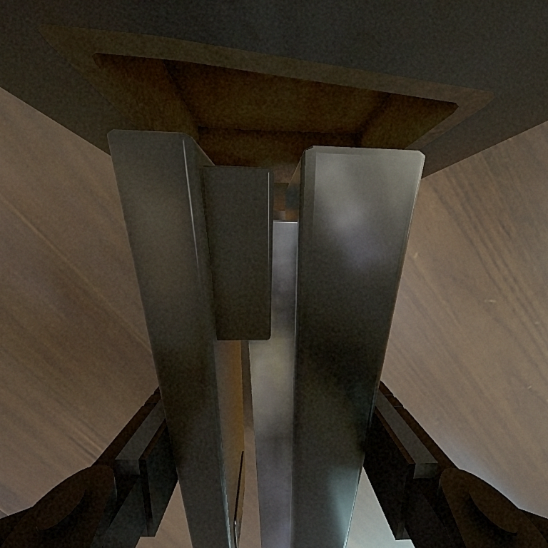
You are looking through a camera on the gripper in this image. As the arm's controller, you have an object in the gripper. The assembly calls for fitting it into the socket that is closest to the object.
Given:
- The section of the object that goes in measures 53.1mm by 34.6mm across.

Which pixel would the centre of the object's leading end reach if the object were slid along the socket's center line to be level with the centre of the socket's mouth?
[275, 153]

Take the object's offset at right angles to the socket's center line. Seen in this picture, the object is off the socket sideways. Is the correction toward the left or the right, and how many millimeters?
Toward the right, 2.1 mm

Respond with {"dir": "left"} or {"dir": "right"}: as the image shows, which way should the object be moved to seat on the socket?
{"dir": "right"}

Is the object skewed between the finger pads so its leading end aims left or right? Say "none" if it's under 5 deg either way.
none

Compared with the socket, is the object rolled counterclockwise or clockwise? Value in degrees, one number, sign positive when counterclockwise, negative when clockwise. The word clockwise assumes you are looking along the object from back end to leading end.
1

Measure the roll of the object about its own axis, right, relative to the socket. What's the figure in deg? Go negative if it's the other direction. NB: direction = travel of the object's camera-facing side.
-1

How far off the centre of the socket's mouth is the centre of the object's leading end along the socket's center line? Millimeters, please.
4.5 mm

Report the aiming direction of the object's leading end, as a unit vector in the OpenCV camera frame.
[0.02, -0.97, -0.26]

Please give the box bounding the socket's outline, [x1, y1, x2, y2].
[84, 51, 485, 187]

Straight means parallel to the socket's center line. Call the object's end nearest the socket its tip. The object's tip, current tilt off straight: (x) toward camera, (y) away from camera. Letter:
x

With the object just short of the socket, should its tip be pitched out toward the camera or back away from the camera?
Back away from the camera

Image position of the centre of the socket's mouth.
[284, 153]

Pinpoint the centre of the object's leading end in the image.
[275, 172]
